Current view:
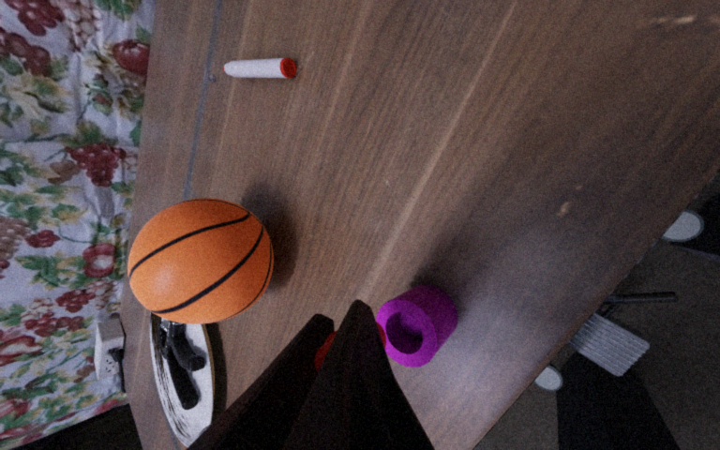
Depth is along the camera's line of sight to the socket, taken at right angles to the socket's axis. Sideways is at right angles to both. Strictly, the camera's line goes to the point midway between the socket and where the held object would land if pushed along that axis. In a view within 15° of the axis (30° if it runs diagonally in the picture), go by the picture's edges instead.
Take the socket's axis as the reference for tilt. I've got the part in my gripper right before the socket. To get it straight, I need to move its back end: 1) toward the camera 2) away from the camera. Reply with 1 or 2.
2
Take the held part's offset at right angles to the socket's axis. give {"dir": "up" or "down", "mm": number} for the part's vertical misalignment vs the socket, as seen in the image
{"dir": "up", "mm": 8}
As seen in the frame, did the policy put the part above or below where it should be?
Above
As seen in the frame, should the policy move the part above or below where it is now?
Below
